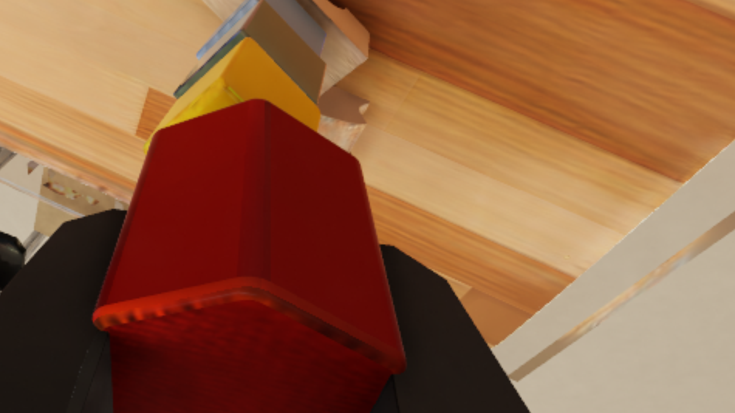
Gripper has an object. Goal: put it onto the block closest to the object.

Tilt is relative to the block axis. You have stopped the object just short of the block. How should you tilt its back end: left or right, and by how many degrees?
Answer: Left, 11°

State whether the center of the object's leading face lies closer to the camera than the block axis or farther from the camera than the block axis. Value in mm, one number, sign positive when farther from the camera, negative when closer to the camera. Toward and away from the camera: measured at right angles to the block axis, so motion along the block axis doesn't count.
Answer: -8.5

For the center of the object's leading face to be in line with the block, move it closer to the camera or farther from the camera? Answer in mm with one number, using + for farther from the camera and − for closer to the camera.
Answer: 8.5

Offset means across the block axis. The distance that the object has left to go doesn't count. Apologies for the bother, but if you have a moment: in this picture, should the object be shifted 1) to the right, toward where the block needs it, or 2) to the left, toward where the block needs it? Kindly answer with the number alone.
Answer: 2

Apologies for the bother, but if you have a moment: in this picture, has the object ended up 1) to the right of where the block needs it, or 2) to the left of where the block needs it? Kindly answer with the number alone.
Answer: 1
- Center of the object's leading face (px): (248, 189)
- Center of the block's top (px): (221, 161)
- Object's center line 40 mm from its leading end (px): (236, 388)
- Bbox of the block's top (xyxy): [139, 80, 310, 228]
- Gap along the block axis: 16.5 mm
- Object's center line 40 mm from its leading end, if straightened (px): (182, 368)
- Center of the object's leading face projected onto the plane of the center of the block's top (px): (264, 145)
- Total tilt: 11°
